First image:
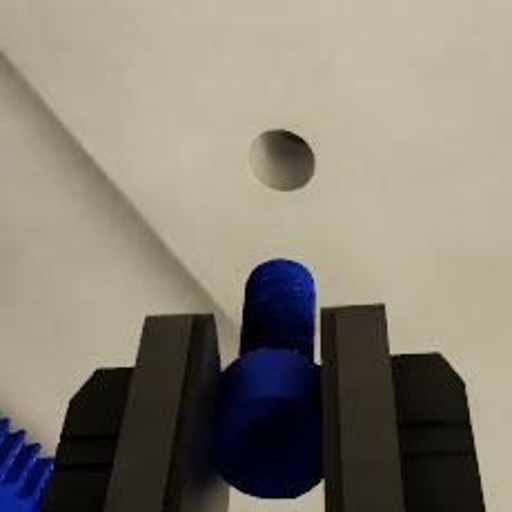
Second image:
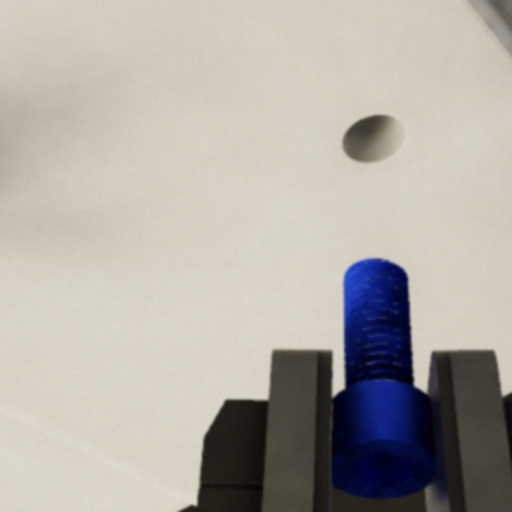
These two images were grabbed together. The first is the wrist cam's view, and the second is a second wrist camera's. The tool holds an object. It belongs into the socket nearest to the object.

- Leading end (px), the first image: [280, 288]
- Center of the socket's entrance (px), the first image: [280, 161]
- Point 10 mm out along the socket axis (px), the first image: [264, 197]
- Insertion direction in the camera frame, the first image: [0.23, -0.34, 0.91]
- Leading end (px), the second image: [375, 277]
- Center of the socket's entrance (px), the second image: [374, 139]
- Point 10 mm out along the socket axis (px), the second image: [389, 190]
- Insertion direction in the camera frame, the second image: [-0.17, -0.78, 0.61]
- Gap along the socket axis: 26.9 mm
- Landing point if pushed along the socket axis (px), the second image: [337, 131]
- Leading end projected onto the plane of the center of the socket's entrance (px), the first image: [321, 178]

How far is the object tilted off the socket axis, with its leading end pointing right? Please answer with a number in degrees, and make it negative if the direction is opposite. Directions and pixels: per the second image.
+9

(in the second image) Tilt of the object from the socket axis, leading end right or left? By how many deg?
Right, 9 degrees

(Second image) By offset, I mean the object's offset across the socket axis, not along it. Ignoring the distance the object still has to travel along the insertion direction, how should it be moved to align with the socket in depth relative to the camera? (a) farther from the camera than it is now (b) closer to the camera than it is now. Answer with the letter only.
a

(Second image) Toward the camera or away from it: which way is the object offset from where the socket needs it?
Toward

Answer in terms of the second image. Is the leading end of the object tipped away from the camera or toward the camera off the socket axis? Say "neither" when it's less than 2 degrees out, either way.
Away
